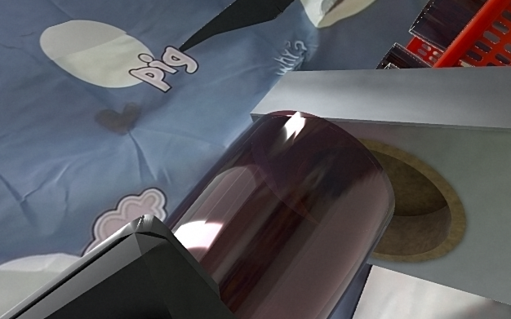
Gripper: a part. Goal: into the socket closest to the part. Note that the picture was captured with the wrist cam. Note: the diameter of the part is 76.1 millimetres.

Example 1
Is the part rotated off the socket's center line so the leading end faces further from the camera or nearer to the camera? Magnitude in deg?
2 degrees nearer
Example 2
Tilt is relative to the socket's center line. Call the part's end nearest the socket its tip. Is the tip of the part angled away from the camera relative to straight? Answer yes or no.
no
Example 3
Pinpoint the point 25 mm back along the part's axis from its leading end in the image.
(284, 216)
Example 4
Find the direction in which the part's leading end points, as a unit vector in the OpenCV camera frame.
[0.59, -0.64, 0.49]
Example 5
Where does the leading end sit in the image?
(313, 178)
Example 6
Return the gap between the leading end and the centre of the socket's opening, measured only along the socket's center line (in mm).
13.2
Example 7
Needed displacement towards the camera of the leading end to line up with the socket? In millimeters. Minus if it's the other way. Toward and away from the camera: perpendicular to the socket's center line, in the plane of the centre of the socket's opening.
-17.8
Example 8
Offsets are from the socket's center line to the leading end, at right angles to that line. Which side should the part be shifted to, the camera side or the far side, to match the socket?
The far side, 17.8 mm.
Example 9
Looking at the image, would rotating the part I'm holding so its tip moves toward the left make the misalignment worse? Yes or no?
No
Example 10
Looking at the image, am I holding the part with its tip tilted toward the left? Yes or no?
No
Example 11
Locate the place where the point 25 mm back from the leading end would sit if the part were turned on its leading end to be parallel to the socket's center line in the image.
(289, 217)
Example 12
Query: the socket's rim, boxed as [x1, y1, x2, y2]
[295, 147, 451, 255]
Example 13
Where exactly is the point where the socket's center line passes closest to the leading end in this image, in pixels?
(356, 225)
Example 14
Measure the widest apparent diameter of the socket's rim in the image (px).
163
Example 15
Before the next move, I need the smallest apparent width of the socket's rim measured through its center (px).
96
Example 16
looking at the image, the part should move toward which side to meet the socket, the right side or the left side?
the right side
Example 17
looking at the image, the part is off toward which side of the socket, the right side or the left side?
the left side
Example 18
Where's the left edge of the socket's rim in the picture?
(297, 172)
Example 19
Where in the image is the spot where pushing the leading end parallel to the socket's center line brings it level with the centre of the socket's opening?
(324, 160)
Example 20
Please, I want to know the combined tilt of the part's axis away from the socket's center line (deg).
6
